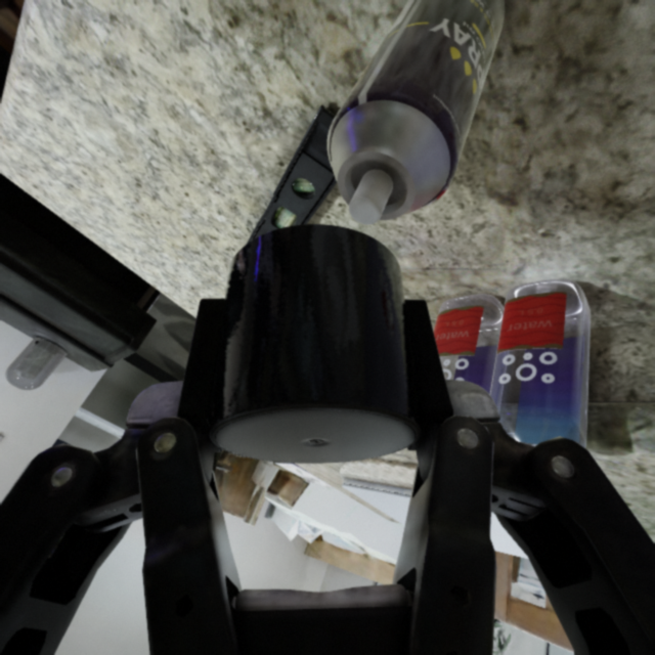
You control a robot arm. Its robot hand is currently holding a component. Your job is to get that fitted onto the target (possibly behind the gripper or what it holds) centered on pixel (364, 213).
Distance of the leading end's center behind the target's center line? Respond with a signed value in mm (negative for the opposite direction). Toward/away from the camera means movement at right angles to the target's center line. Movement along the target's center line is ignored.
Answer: -1.7

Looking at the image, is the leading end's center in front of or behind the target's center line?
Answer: in front

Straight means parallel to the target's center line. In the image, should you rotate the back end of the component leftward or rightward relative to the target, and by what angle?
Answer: Leftward, 20.7°
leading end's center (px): (315, 285)
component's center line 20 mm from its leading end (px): (315, 343)
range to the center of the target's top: 15.1 cm
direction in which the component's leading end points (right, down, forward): [-0.02, -0.86, 0.50]
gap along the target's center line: 37.8 mm
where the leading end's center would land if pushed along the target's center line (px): (353, 204)
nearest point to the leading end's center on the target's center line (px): (327, 294)
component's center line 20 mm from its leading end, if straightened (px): (289, 338)
